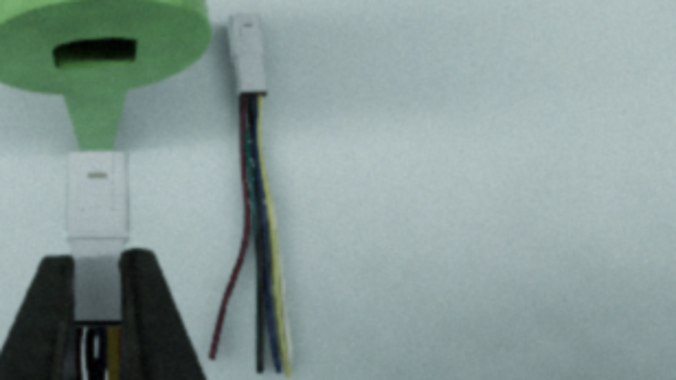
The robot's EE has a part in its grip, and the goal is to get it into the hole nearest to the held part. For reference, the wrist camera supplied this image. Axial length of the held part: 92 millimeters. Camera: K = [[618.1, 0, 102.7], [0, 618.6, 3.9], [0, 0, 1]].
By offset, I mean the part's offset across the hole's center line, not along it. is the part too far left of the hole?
yes
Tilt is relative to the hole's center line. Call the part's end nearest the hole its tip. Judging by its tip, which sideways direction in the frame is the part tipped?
Right
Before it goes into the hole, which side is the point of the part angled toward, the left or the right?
It's angled toward the right.
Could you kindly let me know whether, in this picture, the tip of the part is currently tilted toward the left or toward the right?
The tip is tilted toward the right.
